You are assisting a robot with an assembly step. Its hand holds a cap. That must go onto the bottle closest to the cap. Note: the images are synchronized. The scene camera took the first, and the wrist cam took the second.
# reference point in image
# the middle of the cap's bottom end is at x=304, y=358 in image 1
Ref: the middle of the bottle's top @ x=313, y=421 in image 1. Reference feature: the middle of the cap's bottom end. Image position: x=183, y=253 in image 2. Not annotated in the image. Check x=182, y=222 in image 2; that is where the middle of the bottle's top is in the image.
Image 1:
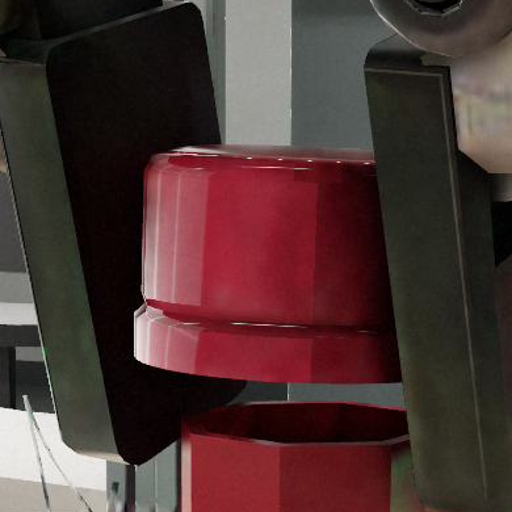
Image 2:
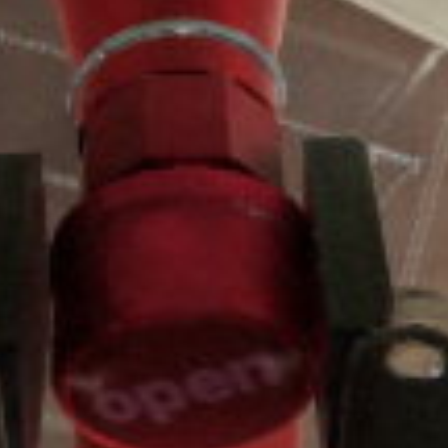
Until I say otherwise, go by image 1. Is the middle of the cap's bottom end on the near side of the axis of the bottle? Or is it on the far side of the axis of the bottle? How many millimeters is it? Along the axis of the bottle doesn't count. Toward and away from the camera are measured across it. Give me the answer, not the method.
2 mm to the near side
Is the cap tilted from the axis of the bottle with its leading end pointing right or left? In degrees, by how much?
1 deg left
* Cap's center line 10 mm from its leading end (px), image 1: x=308, y=242
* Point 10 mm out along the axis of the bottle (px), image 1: x=315, y=308
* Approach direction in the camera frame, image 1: [-0.02, 0.98, 0.18]
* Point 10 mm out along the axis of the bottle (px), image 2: x=186, y=294
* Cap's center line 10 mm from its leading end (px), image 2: x=186, y=329
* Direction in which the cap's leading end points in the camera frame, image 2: [-0.06, -0.67, 0.74]
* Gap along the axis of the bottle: 6 mm
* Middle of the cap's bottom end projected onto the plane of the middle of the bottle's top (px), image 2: x=181, y=212
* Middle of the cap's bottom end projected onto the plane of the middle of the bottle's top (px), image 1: x=304, y=424
